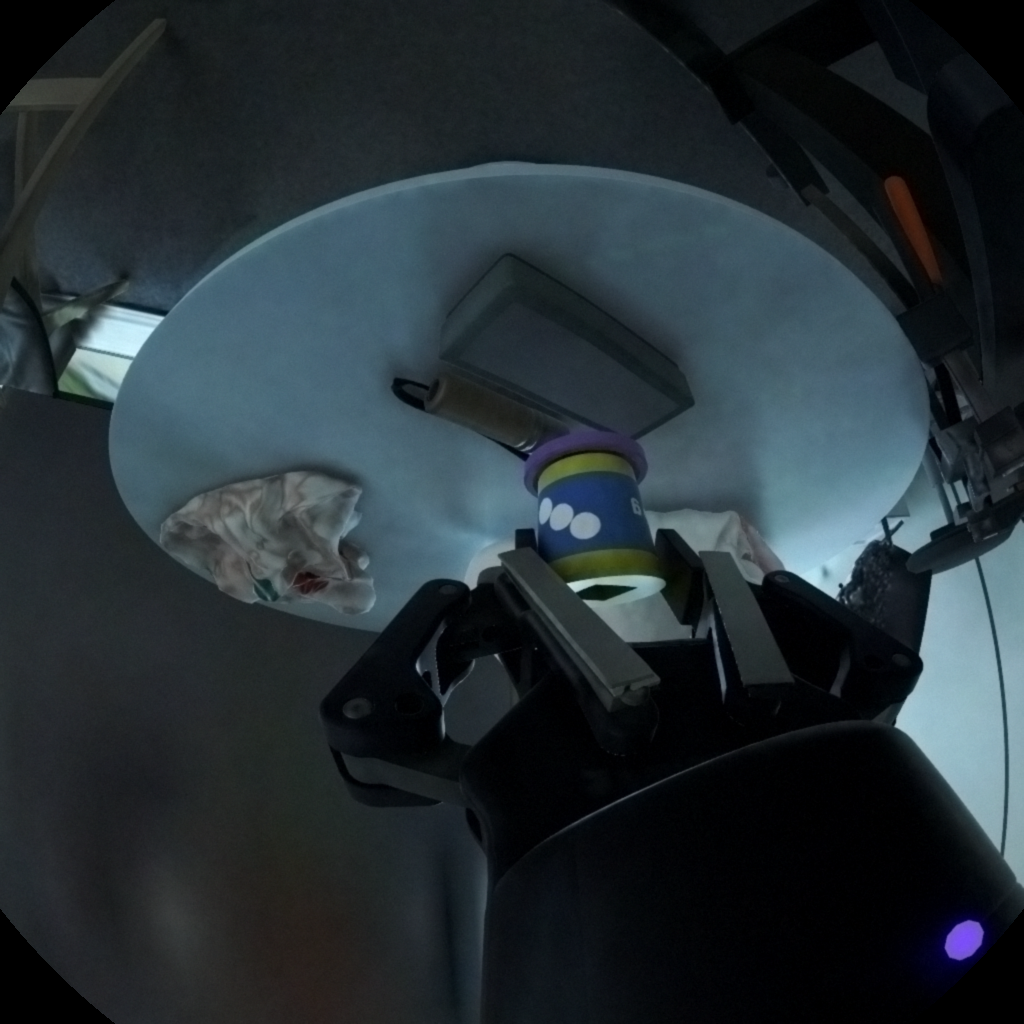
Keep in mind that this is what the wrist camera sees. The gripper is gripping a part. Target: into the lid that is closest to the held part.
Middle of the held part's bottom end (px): [585, 477]
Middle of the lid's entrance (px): [586, 479]
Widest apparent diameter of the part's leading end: 96 px
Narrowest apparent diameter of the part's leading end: 45 px
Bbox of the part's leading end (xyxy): [537, 451, 632, 498]
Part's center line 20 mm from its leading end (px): [591, 523]
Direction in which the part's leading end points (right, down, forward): [-0.05, -0.91, 0.41]
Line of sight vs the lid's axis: 61°
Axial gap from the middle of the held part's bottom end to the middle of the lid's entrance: 2.2 mm
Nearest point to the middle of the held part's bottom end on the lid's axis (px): [586, 483]
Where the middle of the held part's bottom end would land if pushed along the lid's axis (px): [584, 472]
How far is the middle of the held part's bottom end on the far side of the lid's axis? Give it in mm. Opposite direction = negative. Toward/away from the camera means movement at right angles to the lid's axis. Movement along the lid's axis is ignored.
-5.7
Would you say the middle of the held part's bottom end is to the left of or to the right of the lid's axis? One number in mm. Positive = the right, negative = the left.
-0.2
